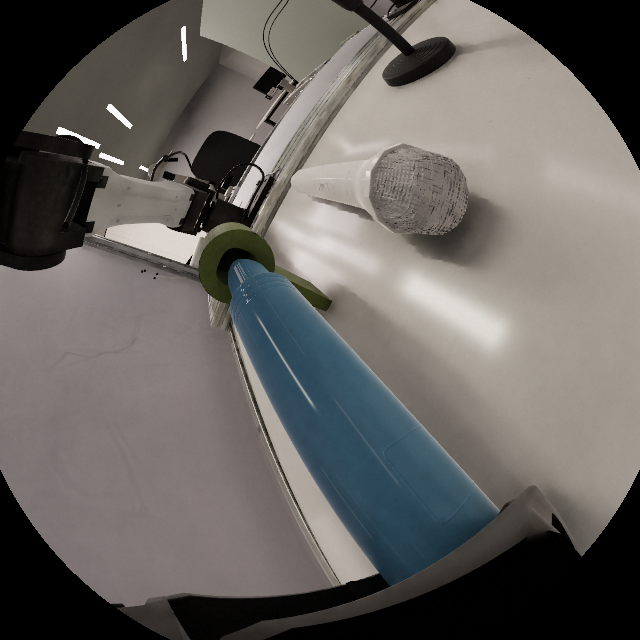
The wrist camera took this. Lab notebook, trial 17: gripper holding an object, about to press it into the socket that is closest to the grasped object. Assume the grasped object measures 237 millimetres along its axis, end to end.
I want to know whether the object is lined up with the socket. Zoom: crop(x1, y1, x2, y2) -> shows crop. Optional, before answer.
crop(170, 200, 320, 350)
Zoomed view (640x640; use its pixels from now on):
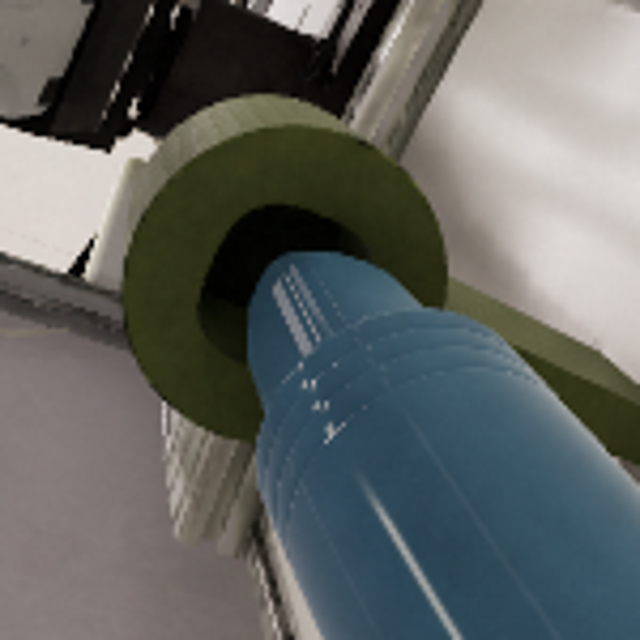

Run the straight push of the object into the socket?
Not yet. Tilt the object's tail end 2° to the left and 11° toward the viewer, pivoting on its leading end. Shift the object 0.0022 m to the left and 0.0015 m toward the viewer. Then guide it straight in.
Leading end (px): [309, 301]
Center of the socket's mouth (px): [288, 293]
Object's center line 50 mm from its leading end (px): [441, 512]
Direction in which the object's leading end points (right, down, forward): [-0.50, -0.58, 0.64]
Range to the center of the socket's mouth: 14.8 cm
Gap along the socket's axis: 0.0033 m
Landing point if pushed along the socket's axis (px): [306, 295]
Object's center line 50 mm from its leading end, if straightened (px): [389, 452]
